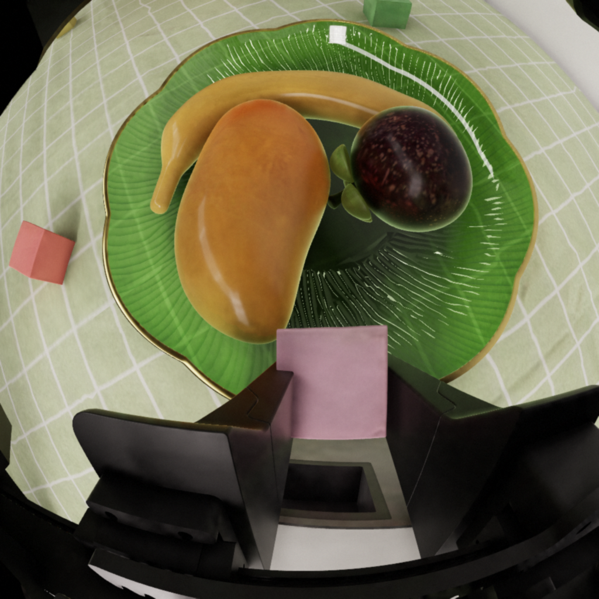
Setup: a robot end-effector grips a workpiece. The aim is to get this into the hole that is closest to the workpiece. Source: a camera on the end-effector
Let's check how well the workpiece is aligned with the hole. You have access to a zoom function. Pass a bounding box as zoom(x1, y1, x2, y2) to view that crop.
zoom(180, 300, 470, 590)
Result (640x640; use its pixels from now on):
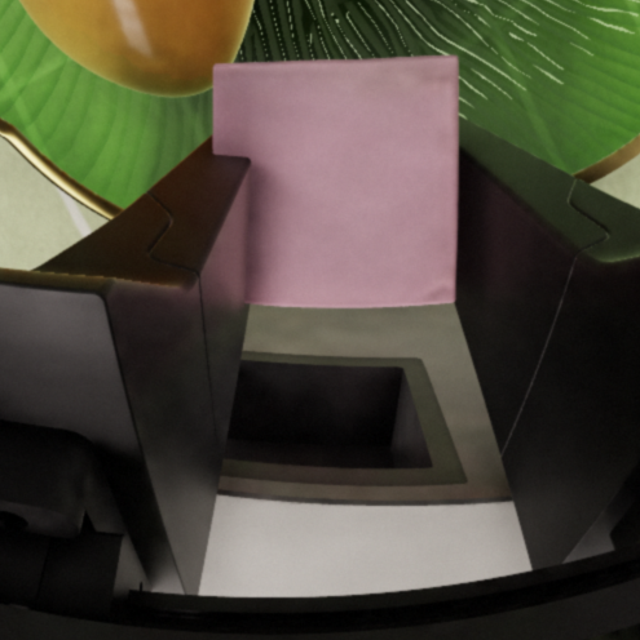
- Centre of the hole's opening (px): (313, 407)
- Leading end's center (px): (345, 275)
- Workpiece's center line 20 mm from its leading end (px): (344, 153)
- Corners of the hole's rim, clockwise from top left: (222, 355), (403, 367), (434, 469), (189, 454)
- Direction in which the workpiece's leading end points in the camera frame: [0.02, 0.99, -0.15]
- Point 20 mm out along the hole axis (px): (325, 300)
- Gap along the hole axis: 23.7 mm
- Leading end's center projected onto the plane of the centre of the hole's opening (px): (331, 402)
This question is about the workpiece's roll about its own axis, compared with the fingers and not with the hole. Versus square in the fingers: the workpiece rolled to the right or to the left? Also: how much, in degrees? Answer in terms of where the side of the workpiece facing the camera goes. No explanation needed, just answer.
12° left
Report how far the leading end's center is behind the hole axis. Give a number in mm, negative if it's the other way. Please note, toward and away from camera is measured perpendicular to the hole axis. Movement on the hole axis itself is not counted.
2.5
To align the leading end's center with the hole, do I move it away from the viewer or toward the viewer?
Toward
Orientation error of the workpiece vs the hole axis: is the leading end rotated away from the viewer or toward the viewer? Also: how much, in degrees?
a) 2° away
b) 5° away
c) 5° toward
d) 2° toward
d
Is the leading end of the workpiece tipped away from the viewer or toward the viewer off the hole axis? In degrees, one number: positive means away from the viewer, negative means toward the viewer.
-2
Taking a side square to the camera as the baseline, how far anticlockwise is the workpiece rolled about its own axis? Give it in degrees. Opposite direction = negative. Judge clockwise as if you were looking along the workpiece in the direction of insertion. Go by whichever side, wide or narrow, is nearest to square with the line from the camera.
-6
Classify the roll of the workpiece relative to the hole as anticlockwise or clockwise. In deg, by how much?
9° clockwise
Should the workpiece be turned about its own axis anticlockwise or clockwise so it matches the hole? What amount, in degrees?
9° anticlockwise
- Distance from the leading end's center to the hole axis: 3.7 mm
